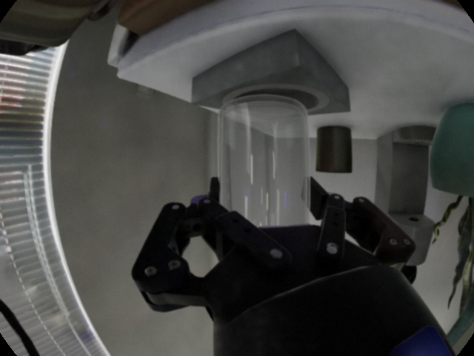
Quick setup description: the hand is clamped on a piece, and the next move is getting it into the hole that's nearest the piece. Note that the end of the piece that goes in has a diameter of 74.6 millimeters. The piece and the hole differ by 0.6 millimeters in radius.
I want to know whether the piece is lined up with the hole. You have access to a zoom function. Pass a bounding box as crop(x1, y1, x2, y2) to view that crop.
crop(170, 70, 370, 270)
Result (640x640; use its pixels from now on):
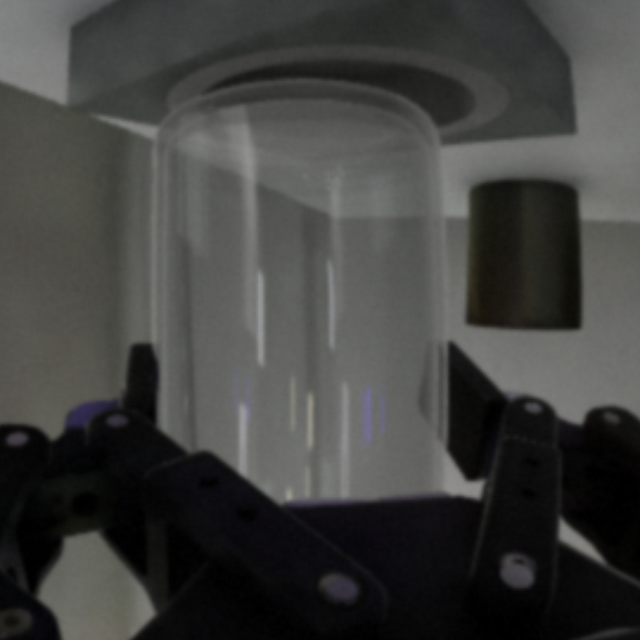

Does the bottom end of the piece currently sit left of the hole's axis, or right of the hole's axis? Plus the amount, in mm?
12 mm left

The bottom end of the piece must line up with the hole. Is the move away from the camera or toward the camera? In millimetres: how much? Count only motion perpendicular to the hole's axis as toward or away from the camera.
Can't tell exactly from this view: probably between 3 mm away and 13 mm away. I'd look again from closer, or from another side.

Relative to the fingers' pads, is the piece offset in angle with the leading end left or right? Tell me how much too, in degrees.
0°

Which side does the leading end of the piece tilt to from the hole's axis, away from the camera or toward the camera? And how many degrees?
4° away

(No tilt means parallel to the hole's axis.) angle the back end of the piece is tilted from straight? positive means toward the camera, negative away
+4°

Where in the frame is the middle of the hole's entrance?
(337, 107)

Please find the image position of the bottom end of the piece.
(295, 124)

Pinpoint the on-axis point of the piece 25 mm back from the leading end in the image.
(298, 216)

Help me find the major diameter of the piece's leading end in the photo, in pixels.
262

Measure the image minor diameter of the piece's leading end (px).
85

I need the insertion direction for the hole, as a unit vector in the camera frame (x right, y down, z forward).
[0.00, -1.00, -0.10]

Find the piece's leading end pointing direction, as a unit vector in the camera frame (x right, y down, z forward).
[-0.01, -1.00, -0.03]

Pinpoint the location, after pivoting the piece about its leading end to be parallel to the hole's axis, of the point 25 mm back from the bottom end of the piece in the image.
(297, 217)

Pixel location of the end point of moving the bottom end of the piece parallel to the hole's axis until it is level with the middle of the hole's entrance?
(295, 101)
